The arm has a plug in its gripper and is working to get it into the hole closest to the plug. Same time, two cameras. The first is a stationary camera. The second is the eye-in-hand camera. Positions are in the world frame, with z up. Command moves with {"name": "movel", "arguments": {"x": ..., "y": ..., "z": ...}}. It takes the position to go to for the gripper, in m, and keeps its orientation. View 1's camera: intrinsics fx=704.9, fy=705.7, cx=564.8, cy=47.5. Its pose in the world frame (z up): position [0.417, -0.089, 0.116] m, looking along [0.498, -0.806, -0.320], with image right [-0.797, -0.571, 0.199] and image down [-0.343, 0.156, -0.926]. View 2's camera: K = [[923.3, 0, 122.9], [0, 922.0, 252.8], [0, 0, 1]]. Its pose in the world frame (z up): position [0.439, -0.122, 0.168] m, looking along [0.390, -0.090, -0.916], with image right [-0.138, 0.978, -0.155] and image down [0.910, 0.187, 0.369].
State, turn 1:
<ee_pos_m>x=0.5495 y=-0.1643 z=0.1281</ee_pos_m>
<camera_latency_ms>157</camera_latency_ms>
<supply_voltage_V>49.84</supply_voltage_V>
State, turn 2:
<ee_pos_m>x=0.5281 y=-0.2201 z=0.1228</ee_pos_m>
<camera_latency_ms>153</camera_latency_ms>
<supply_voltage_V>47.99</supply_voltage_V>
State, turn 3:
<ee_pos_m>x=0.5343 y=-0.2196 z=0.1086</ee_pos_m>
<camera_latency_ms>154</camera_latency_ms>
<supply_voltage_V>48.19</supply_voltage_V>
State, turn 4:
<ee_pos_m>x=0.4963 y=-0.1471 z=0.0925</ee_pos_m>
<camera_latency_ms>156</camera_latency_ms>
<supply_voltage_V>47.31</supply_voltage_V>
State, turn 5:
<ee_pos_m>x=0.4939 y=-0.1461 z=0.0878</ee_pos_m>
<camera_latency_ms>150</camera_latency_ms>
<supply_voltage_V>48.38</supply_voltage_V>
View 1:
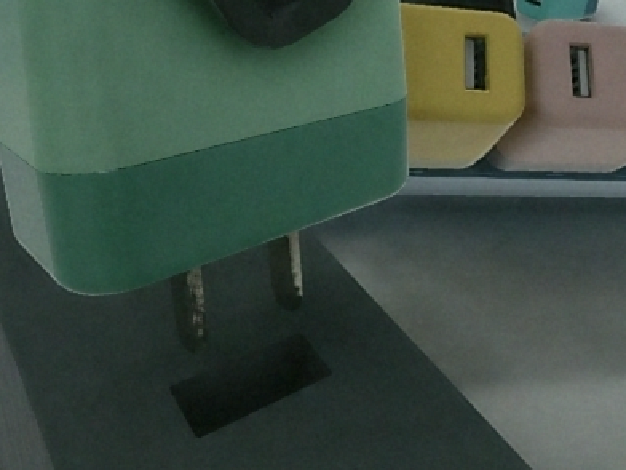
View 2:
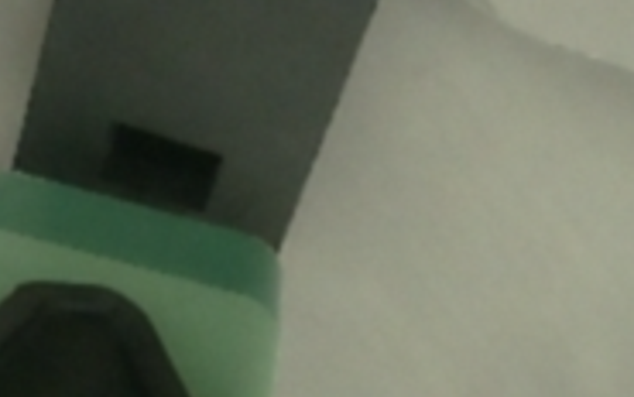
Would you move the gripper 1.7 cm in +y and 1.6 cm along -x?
{"name": "movel", "arguments": {"x": 0.4779, "y": -0.1291, "z": 0.0878}}
